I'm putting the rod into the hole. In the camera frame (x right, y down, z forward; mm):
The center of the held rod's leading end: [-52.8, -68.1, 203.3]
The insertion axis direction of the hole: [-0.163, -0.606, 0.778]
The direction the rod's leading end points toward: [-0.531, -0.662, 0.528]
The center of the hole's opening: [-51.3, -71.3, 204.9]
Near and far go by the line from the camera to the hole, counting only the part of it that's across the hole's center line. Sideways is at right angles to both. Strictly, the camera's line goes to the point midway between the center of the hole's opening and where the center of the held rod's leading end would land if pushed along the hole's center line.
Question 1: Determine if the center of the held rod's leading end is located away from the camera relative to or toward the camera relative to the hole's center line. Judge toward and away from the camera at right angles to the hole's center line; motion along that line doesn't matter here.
Away
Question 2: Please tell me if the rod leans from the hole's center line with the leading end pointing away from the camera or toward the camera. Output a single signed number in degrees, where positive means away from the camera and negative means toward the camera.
-6
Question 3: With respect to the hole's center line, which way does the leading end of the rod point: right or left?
Left
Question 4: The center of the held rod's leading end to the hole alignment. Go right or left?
Right
